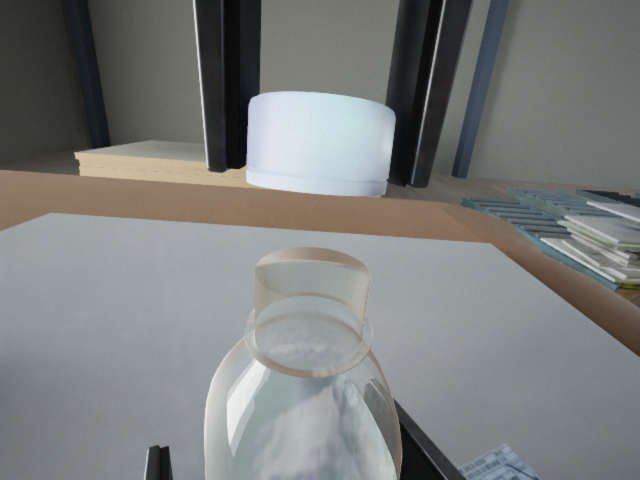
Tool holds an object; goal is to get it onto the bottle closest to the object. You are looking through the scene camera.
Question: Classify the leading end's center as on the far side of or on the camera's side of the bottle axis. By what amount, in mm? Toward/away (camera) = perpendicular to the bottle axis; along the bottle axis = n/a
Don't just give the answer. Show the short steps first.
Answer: Leading end at x=316, y=186, bottle at x=313, y=269
Gap along the axis ≈ 23.1 mm
Pushed straight on, it lands at x=311, y=262
Its miss has a component of 7.1 px away from the camera
Scale that way ≈ 1.52 px/mm
Offset = 7.1 / 1.52 = 4.7 mm
Answer: 4.7 mm to the far side

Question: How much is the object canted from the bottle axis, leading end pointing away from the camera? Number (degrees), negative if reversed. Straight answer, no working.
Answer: -7

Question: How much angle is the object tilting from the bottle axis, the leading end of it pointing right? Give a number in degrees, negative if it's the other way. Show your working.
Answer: Leading end at x=316, y=186
20 mm back along its center line: x=322, y=108
If it were straight, that would be at x=322, y=107
The difference has a component of 1.0 px right
At about 3.94 px/mm, that's 1.0 / 3.94 = 0.3 mm
Its top leans asin(0.3 / 20) = 1° that way, so its leading end points left
Answer: -1

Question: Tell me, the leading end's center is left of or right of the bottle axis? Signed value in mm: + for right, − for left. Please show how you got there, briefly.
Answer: Leading end at x=316, y=186, bottle at x=313, y=269
Gap along the axis ≈ 23.1 mm
Pushed straight on, it lands at x=311, y=262
Its miss has a component of 2.6 px left
Scale that way ≈ 3.41 px/mm
Offset = 2.6 / 3.41 = 0.8 mm
Answer: -0.8
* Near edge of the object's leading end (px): x=315, y=193
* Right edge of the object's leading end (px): x=384, y=192
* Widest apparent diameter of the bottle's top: 115 px
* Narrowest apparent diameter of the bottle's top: 53 px
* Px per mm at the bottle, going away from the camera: 1.6
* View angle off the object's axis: 85°
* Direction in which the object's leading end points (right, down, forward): [-0.09, 0.96, 0.25]
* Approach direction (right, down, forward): [-0.07, 0.93, 0.37]
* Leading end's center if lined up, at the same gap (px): x=319, y=190
